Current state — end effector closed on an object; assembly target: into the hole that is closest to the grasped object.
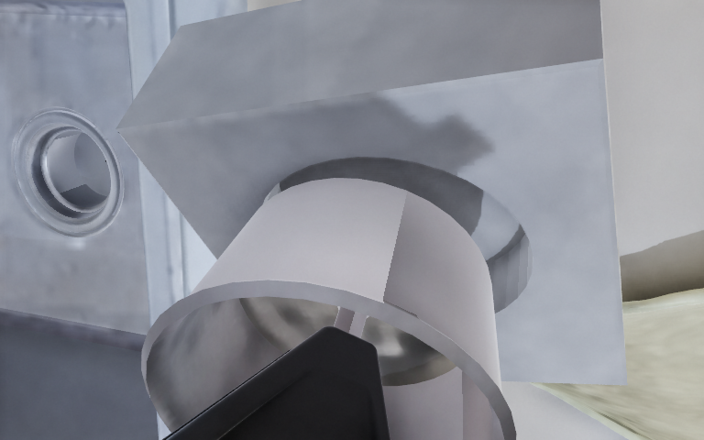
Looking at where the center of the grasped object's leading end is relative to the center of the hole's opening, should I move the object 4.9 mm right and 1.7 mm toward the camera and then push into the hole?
Not yet. Swing the object's tail end 2 degrees right and 12 degrees away from the camera, pivoting on its leading end. Then make that move, and slide it straight in.
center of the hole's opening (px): (390,255)
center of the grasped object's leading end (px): (361,283)
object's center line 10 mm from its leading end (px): (351,316)
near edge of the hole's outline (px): (413,161)
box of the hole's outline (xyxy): [259, 156, 533, 328]
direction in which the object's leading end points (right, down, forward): [0.22, -0.61, 0.76]
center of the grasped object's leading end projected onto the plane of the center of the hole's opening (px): (368,254)
